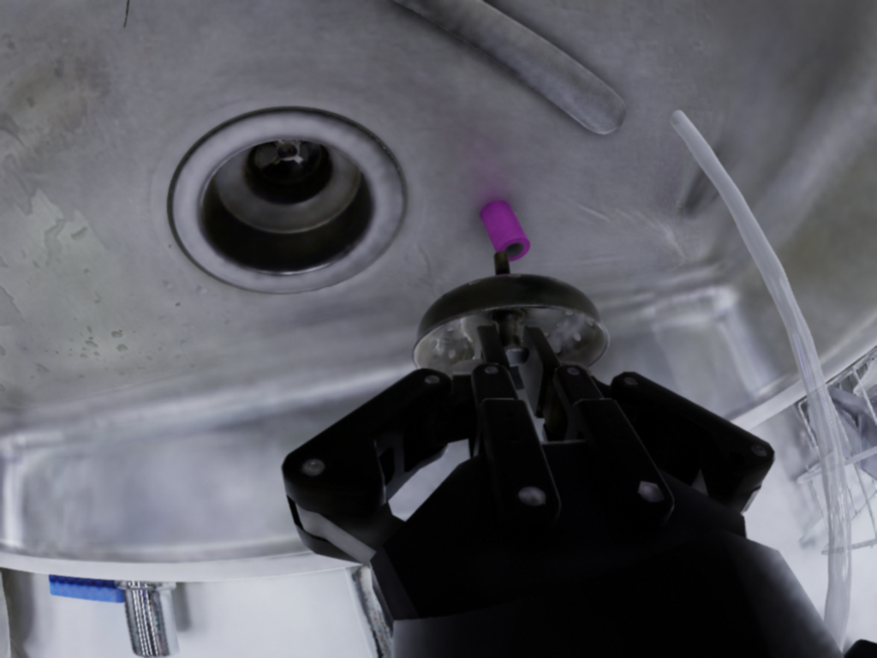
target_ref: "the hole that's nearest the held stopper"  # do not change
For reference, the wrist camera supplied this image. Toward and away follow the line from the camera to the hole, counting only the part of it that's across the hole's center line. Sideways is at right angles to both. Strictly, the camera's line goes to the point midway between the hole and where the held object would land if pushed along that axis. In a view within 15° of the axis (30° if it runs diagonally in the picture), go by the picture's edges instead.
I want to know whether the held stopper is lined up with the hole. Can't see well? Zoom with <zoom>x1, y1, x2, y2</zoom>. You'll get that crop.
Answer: <zoom>450, 200, 550, 300</zoom>
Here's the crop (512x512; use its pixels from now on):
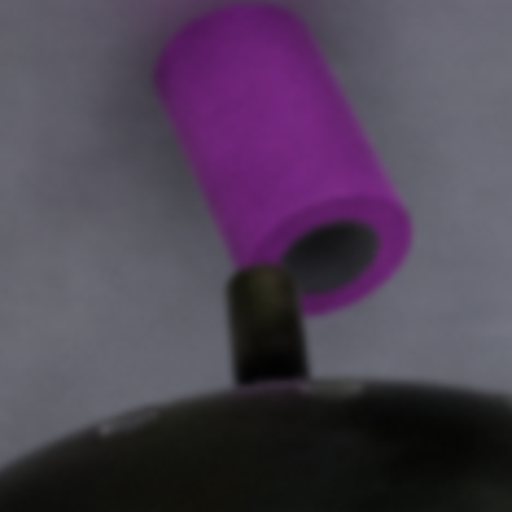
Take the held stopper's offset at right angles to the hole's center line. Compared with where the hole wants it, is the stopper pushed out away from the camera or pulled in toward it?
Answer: Pulled in
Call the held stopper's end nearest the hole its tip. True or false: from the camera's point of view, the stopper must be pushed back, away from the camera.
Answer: True
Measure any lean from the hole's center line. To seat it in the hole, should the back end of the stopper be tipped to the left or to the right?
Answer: right
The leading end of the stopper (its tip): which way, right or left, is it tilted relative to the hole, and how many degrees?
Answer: Right, 14°
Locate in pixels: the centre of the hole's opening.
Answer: (328, 257)
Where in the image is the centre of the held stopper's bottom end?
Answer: (260, 279)
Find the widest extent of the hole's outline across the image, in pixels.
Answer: 94
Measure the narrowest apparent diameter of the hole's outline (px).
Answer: 57
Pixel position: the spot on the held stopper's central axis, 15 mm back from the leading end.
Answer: (276, 415)
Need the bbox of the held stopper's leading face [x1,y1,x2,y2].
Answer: [223, 256, 297, 302]
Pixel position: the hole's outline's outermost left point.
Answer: (285, 277)
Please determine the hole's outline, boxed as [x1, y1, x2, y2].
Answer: [284, 224, 373, 289]
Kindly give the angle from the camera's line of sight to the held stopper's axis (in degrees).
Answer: 52
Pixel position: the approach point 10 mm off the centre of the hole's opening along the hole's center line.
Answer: (366, 337)
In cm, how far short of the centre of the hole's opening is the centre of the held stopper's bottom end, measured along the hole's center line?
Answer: 0.4 cm
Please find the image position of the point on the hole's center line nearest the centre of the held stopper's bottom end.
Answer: (344, 289)
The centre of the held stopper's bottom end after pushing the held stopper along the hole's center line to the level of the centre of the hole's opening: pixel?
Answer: (246, 247)
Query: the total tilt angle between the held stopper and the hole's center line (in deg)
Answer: 14
